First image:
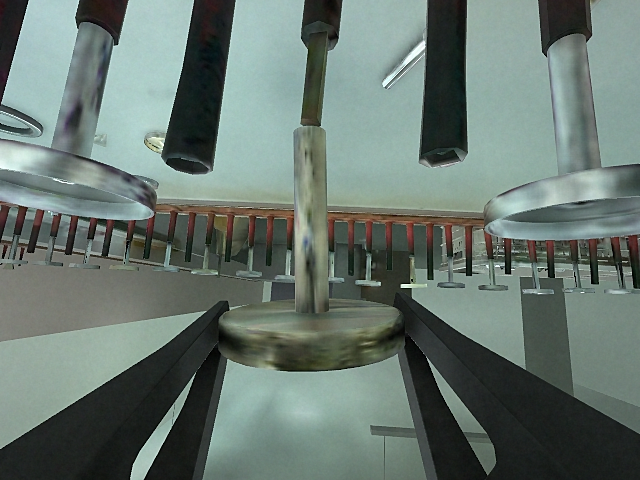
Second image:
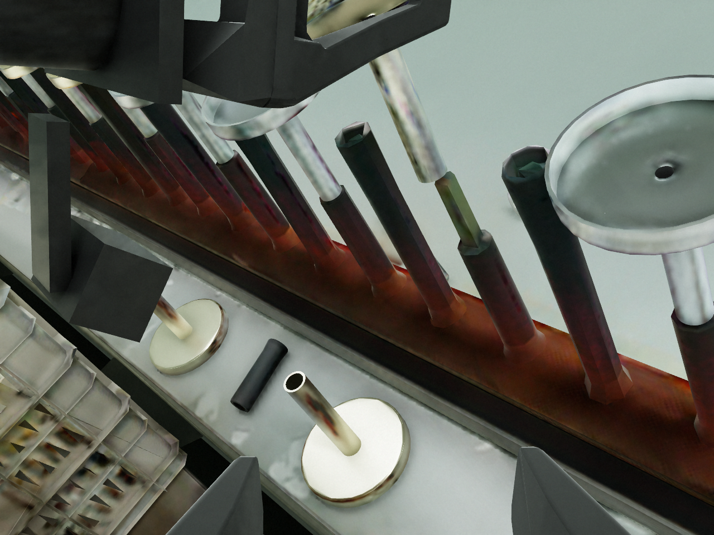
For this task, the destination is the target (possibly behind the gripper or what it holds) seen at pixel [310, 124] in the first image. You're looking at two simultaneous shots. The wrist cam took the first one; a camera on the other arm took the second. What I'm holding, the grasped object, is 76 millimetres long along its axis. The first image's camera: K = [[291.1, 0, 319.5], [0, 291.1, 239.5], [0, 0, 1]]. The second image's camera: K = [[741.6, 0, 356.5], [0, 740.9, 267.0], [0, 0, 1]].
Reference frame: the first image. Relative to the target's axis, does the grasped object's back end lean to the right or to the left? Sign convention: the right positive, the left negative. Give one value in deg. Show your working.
Leading end at (309, 133)
50 mm back along its center line: (311, 265)
If it were straight, that would be at (301, 264)
The difference has a component of 10.7 px to the right
At about 2.78 px/mm, that's 10.7 / 2.78 = 3.8 mm
Its back end leans asin(3.8 / 50) = 4° that way, so its leading end points to the left
=> +4
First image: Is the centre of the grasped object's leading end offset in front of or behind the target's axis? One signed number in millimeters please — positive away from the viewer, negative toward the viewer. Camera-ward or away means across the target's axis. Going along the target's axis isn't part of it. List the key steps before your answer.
The first image: leading end at (309, 133), target at (310, 124)
The second image: leading end at (432, 173), target at (443, 177)
Let g be the gap along the axis, d the offset away from the first image's camera, and s the offset to the right in the first image
s ≈ -0.2 mm
In the first image it looks 2.9 mm out along the axis: 0.85 g + 0.52 d = 2.9
In the second image it looks -3.2 mm across the axis (right is positive): 0.87 d - 0.49 s = -3.2
Solving: g = 5.7 mm, d = -3.8 mm
=> -3.8
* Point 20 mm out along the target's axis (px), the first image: (307, 172)
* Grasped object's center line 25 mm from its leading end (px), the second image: (410, 120)
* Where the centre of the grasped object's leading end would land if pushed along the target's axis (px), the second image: (437, 184)
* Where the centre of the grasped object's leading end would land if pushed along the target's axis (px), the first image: (310, 119)
